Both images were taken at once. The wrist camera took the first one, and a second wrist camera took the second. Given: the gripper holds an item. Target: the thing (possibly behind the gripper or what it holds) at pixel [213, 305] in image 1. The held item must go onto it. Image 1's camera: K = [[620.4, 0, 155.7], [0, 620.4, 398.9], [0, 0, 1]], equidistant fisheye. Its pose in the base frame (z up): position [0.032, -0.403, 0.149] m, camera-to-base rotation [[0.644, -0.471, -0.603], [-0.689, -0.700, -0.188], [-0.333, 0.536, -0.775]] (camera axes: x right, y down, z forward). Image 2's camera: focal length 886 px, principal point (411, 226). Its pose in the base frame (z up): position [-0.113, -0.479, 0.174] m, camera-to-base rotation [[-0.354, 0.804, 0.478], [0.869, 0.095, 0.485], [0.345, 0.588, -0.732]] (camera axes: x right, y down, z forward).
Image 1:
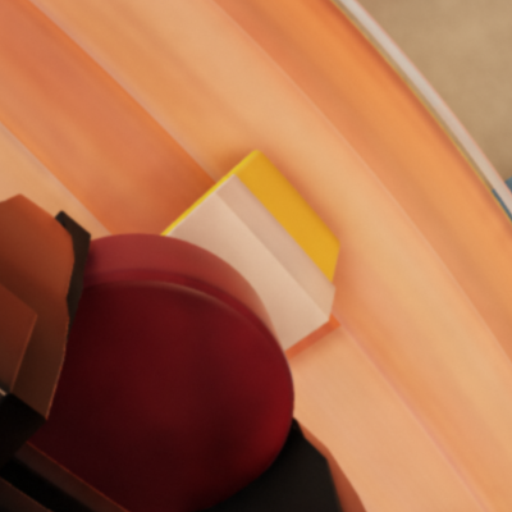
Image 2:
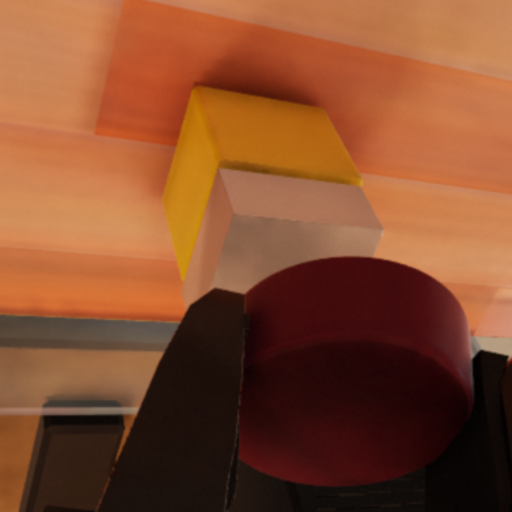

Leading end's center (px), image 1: (141, 355)
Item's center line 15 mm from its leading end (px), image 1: (133, 414)
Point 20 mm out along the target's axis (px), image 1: (178, 360)
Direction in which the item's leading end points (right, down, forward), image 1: [0.05, -0.58, 0.81]
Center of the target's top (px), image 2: (289, 285)
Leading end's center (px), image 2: (347, 337)
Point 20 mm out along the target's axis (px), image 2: (318, 362)
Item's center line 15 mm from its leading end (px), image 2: (349, 413)
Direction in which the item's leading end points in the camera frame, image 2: [-0.07, -0.69, 0.72]
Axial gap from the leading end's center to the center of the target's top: 19.0 mm
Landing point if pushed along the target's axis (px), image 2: (317, 266)
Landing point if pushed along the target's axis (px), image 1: (179, 304)
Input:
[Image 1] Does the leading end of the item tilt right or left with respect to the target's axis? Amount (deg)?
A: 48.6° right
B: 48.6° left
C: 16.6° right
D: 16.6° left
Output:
D
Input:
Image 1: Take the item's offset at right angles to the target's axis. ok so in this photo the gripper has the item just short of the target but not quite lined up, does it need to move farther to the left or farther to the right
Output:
farther to the right
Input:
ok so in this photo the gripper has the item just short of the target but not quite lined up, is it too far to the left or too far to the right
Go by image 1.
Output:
too far to the left
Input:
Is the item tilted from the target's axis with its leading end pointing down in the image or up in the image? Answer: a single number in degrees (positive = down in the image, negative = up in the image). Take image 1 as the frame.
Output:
-1.1
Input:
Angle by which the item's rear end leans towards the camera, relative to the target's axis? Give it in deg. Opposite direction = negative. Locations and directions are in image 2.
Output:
-1.5
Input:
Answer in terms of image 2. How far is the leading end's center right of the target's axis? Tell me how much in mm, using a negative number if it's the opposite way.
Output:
6.0
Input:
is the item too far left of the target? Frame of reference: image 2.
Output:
no
